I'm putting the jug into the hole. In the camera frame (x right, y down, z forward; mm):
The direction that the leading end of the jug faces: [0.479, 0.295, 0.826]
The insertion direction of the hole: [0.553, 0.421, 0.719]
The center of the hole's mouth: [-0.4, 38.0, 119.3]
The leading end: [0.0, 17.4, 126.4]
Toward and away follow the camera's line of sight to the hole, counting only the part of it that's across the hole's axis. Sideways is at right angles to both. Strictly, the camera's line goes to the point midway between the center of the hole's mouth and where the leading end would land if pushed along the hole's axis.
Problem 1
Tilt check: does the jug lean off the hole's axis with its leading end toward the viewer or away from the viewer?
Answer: Away
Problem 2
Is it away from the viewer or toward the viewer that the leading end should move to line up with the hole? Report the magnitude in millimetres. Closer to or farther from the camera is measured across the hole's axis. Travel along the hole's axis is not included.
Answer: Toward, 8 mm
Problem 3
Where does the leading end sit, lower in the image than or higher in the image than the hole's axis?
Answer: Higher
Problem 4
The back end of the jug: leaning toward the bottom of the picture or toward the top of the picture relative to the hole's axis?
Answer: Down
